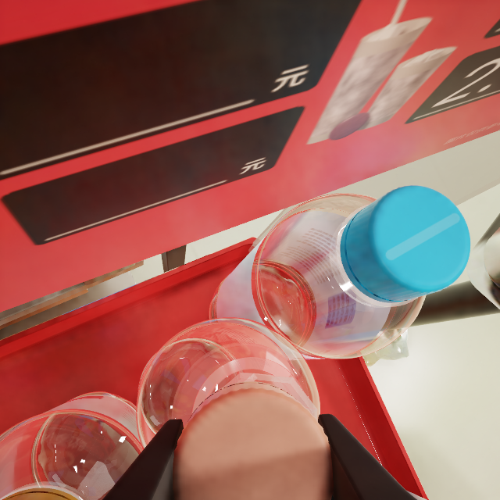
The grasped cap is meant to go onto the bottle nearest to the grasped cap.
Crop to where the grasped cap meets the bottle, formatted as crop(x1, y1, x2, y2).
crop(90, 270, 320, 500)
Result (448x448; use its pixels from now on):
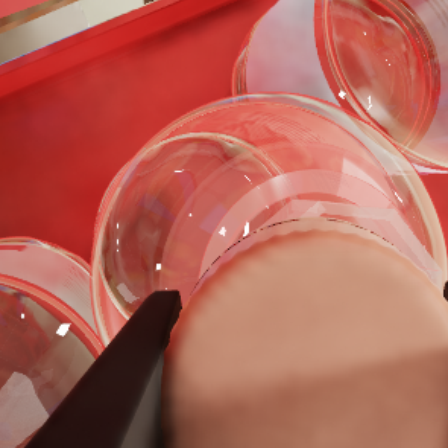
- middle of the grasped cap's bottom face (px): (312, 357)
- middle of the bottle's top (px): (348, 304)
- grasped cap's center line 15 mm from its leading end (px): (316, 385)
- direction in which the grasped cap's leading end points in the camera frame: [-0.03, 0.20, 0.98]
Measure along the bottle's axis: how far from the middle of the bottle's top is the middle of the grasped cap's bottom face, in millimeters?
Hard to tell from nearly end-on: probably 0 to 13 mm. A look from the side would settle it.
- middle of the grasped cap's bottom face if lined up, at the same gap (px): (361, 310)
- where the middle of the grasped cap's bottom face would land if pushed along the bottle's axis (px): (301, 348)
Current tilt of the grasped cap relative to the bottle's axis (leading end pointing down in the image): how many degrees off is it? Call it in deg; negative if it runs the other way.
-1
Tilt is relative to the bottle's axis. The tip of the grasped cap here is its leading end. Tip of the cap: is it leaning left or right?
Right.
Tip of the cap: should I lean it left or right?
Left.
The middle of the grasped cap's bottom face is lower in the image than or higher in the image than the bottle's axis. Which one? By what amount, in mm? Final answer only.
5 mm lower
